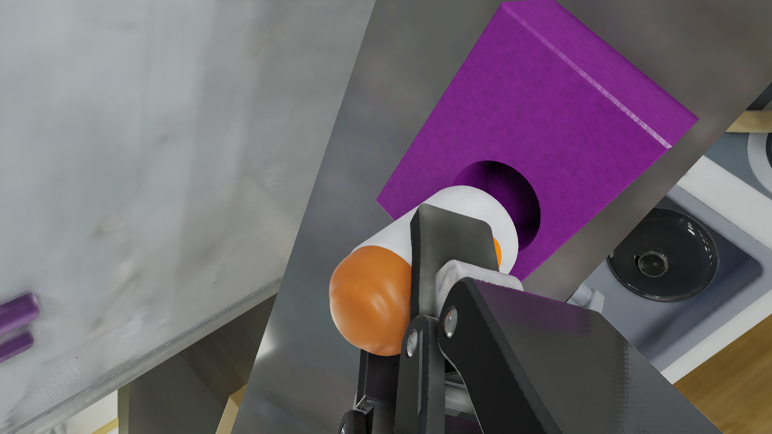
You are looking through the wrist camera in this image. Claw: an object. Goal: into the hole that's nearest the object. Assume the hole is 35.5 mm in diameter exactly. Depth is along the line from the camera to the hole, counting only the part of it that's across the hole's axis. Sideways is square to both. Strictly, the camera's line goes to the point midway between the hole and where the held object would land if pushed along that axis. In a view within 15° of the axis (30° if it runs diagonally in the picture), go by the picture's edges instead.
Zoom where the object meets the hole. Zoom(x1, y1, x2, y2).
zoom(280, 50, 630, 400)
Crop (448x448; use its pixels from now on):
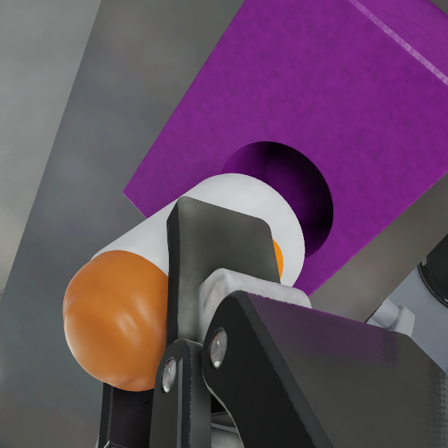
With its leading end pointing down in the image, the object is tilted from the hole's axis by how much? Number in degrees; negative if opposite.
-1
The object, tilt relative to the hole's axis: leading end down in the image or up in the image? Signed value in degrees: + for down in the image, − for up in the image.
-1
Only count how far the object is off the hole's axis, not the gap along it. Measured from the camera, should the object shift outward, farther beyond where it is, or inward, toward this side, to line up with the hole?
Outward
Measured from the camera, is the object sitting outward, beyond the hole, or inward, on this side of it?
Inward
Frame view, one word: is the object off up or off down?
down
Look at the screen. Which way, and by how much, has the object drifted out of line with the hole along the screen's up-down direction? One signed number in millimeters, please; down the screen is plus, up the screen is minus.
+2.9 mm
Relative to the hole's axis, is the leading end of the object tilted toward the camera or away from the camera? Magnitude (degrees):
0°
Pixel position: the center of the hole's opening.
x=272, y=203
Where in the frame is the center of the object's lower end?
x=245, y=234
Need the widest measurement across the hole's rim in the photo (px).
128
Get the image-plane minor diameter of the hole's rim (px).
107
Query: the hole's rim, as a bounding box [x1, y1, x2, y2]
[217, 141, 332, 262]
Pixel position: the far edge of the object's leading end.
x=205, y=261
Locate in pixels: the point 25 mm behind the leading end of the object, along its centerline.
x=191, y=274
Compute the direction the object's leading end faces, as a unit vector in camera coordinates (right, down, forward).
[0.61, -0.34, 0.71]
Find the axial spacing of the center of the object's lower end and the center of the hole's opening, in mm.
19.1
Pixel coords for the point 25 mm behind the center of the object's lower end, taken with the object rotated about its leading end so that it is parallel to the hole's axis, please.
x=191, y=272
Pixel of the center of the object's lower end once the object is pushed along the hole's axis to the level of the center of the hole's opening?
x=280, y=210
